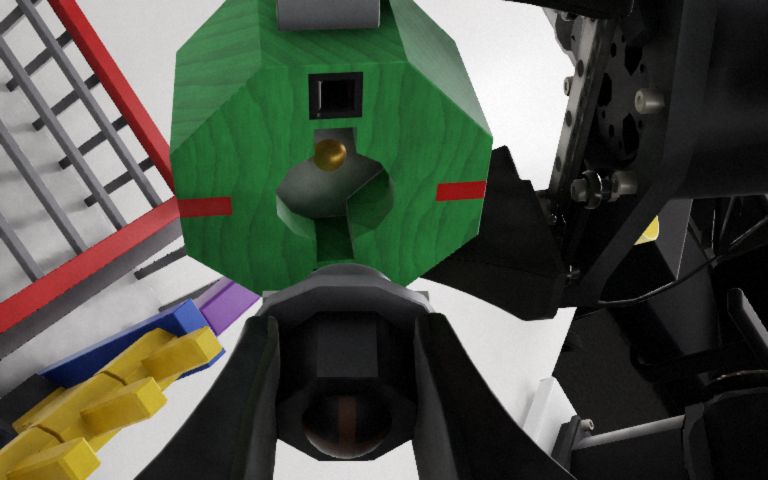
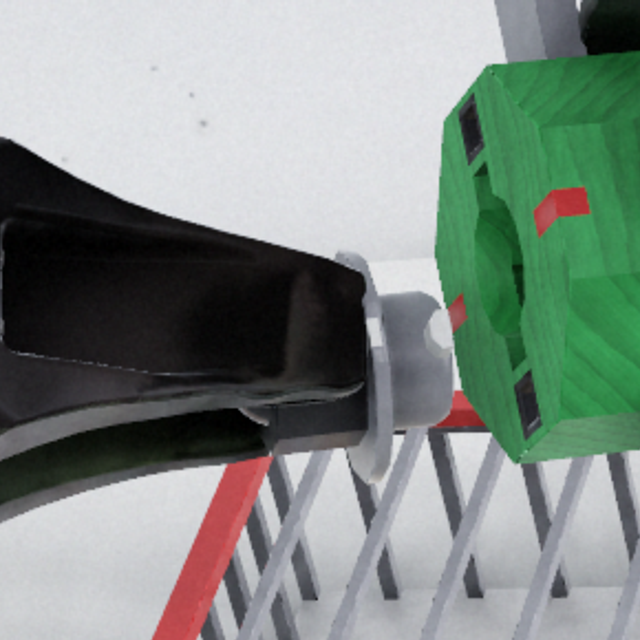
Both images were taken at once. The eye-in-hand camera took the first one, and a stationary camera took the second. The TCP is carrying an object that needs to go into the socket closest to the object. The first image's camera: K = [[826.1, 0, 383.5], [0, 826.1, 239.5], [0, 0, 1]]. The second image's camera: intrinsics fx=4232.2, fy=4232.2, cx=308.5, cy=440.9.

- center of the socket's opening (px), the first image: [336, 198]
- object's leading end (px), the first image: [346, 298]
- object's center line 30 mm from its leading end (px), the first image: [346, 413]
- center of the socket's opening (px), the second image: [499, 265]
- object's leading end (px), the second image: [440, 356]
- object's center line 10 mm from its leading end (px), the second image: [384, 362]
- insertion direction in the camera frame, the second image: [0.95, -0.11, 0.29]
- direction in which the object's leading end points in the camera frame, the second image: [0.98, -0.12, 0.18]
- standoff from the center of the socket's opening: 15 mm
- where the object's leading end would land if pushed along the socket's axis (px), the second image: [518, 347]
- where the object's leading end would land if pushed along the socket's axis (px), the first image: [339, 250]

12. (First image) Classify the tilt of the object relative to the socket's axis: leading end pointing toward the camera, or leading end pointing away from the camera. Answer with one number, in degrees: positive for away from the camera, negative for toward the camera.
+2

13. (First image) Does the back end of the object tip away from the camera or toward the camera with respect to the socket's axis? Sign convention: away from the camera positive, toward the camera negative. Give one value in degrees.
-2

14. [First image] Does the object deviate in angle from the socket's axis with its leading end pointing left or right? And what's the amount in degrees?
right, 6°

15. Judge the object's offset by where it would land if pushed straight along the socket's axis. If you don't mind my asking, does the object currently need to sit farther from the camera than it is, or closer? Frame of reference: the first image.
closer

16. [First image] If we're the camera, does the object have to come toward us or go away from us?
toward us

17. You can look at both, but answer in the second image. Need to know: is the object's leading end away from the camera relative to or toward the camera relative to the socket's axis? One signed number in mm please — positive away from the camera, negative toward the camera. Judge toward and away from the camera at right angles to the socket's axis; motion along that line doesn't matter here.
-5

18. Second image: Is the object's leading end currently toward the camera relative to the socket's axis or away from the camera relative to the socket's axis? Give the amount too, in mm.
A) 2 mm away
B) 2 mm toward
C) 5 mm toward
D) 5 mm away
C
